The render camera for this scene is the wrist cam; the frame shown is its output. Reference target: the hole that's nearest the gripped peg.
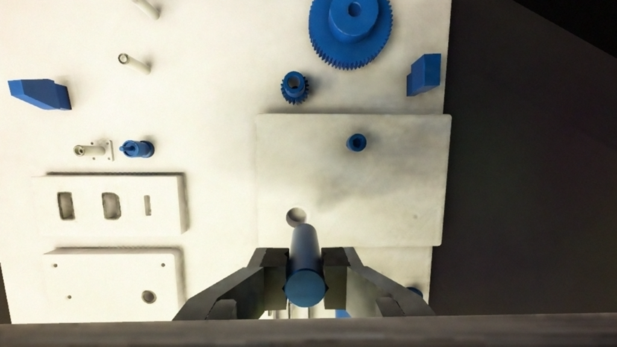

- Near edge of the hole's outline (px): (297, 207)
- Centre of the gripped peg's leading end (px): (304, 235)
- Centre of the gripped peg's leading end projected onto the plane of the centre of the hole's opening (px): (305, 217)
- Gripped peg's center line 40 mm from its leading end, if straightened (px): (303, 276)
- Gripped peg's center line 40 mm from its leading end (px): (305, 273)
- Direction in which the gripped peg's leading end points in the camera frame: [-0.03, -0.09, 1.00]
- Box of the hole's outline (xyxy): [286, 207, 306, 227]

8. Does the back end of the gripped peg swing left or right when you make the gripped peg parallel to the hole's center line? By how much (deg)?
Left, 1°

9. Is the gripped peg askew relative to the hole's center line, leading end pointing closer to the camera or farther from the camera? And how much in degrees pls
Farther, 1°
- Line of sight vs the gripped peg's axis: 23°

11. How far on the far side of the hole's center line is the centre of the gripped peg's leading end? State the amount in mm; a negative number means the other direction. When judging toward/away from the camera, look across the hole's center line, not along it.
-1
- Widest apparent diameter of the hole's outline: 21 px
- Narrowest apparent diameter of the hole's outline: 20 px
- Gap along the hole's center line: 33 mm
